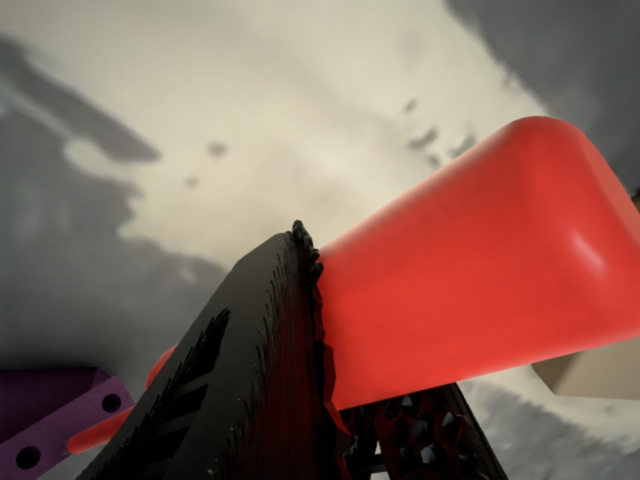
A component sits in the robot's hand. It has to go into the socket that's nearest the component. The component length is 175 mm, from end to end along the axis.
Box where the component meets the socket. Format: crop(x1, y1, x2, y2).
crop(10, 350, 140, 480)
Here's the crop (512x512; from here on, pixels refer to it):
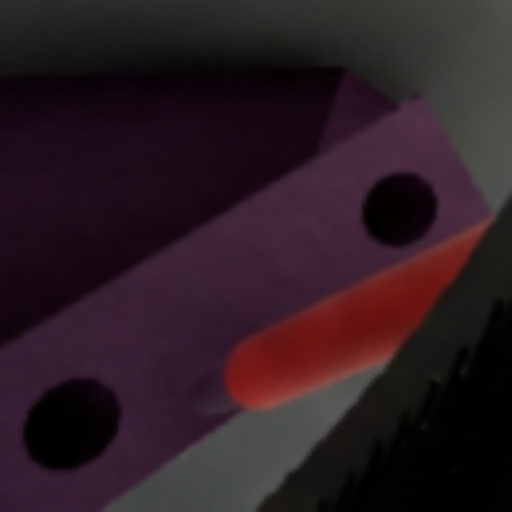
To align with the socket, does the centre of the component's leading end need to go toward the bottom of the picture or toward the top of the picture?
down
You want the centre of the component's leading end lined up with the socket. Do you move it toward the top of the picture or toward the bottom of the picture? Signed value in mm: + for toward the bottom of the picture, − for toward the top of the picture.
+2.0
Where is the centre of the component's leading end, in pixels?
[209, 394]
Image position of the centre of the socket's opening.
[72, 423]
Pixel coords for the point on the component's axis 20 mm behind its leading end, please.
[288, 359]
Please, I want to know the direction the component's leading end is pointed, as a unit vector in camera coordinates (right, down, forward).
[-0.67, 0.43, 0.61]
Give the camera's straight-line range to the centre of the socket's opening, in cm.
19.6 cm
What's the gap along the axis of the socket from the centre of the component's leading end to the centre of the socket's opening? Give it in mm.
Hard to tell from nearly end-on: about 0 to 18 mm. A side view would help.
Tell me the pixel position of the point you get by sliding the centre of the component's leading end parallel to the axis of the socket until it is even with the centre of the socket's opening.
[179, 408]
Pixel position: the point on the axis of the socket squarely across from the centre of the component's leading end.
[100, 409]
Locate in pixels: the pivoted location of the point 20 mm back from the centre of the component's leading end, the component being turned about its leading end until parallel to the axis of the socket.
[282, 360]
